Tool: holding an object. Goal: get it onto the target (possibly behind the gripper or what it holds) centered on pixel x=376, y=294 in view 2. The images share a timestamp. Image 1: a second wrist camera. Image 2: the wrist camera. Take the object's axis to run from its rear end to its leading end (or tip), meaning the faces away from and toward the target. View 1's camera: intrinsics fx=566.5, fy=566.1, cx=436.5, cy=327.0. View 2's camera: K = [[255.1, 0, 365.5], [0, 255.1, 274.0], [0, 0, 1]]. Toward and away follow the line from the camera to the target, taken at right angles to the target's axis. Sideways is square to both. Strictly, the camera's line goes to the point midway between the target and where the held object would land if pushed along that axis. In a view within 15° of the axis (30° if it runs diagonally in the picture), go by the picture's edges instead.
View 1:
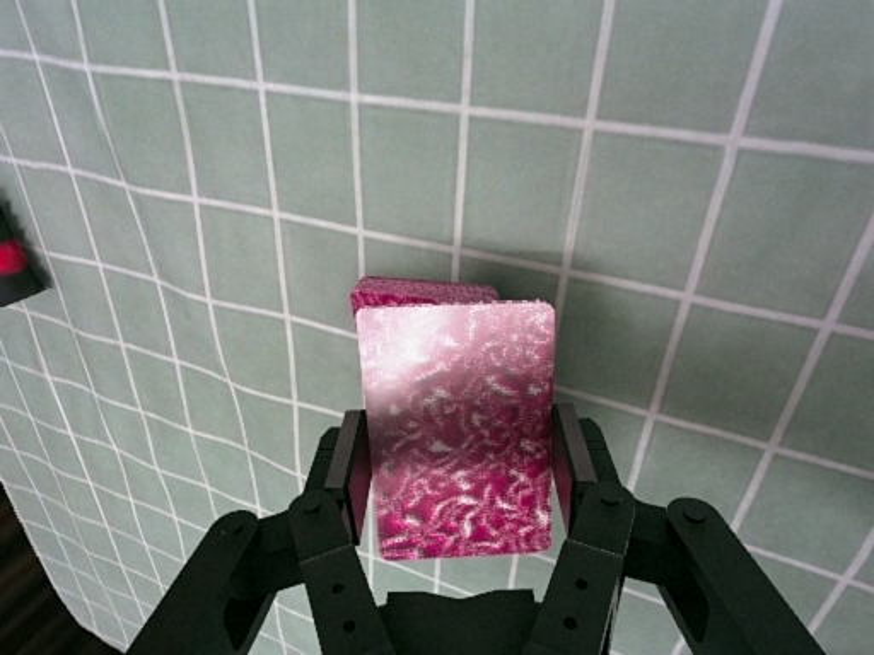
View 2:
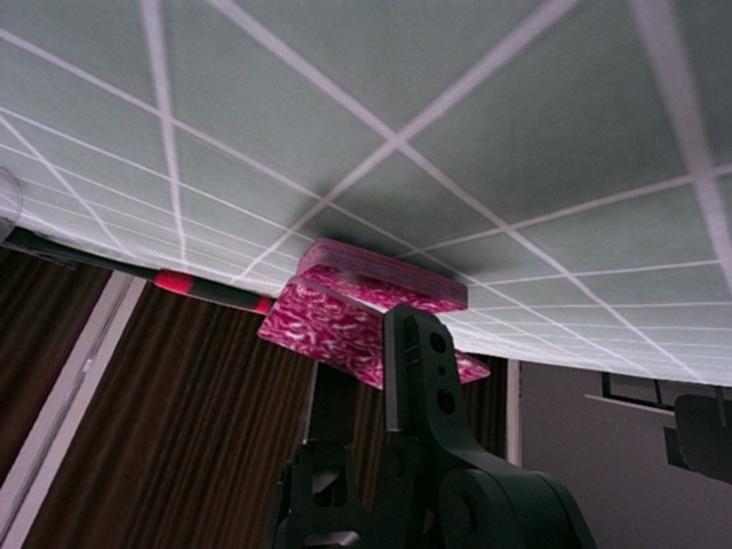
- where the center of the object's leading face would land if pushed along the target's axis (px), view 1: [489, 382]
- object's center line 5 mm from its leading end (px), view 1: [459, 441]
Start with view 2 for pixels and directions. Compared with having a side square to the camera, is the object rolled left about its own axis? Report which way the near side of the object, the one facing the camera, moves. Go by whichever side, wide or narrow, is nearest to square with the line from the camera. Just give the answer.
no
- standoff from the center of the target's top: 31 mm
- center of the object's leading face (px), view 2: [367, 346]
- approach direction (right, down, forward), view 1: [0.39, -0.47, 0.79]
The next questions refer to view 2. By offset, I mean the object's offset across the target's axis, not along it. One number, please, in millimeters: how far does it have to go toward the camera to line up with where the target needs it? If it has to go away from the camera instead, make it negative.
-28 mm
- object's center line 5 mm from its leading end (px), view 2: [365, 357]
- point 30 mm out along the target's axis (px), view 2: [366, 346]
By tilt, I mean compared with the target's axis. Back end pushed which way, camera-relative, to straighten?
Away from the camera.
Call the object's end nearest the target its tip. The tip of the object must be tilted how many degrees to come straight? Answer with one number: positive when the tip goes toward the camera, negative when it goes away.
+24°
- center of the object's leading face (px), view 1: [459, 434]
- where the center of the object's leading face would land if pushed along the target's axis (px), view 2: [379, 282]
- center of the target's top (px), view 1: [429, 398]
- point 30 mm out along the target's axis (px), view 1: [395, 447]
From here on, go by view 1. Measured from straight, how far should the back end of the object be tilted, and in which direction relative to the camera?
21°, away from the camera
